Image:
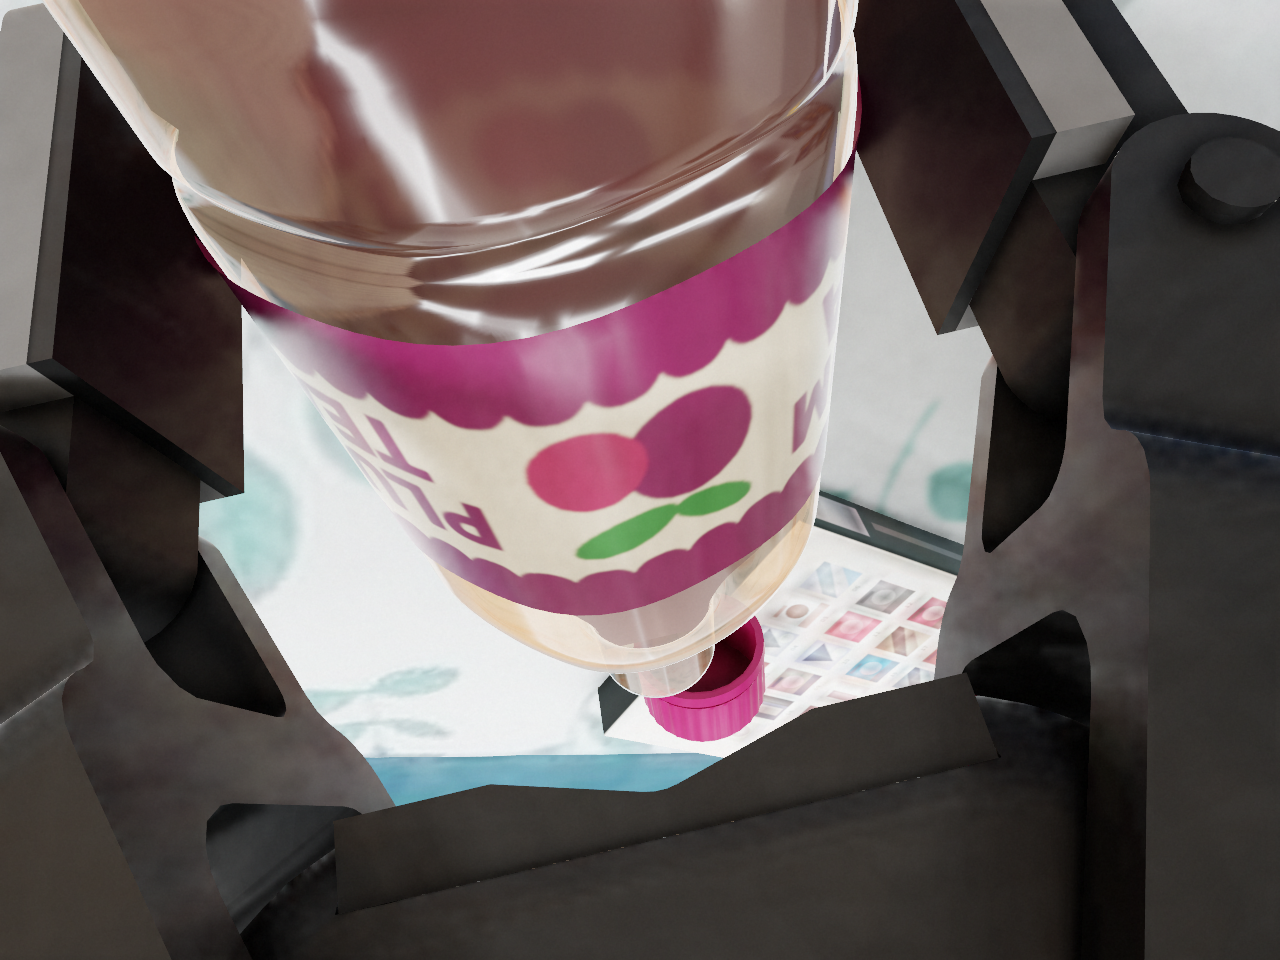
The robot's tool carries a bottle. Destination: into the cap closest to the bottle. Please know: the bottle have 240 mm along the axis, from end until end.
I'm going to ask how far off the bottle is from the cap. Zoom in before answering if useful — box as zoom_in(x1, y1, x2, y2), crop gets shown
zoom_in(260, 260, 960, 960)
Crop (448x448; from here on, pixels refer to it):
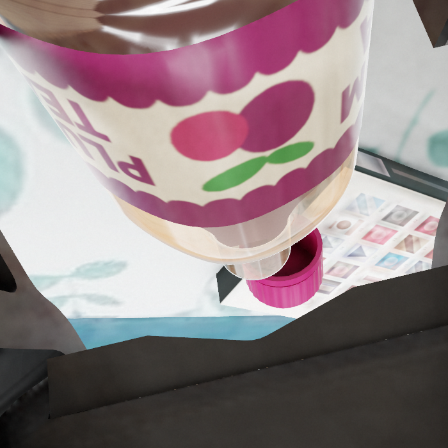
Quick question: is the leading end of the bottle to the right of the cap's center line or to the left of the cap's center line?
left
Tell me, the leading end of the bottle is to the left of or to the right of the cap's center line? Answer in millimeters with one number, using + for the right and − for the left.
-8.9
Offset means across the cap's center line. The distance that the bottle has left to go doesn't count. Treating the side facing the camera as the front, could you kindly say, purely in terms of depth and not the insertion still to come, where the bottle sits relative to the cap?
In front of it
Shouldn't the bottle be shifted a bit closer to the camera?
No
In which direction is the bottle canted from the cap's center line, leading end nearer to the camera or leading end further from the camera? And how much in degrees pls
further, 12°
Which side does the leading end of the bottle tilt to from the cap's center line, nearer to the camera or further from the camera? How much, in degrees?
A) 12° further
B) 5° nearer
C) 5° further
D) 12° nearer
A
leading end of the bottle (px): (254, 244)
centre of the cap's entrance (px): (280, 244)
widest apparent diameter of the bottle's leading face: 73 px
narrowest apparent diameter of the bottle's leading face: 67 px
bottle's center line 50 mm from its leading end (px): (235, 167)
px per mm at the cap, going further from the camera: 2.3
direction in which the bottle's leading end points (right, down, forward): [0.12, 0.58, 0.81]
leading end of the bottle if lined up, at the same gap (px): (277, 229)
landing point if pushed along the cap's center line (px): (258, 260)
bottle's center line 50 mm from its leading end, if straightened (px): (230, 139)
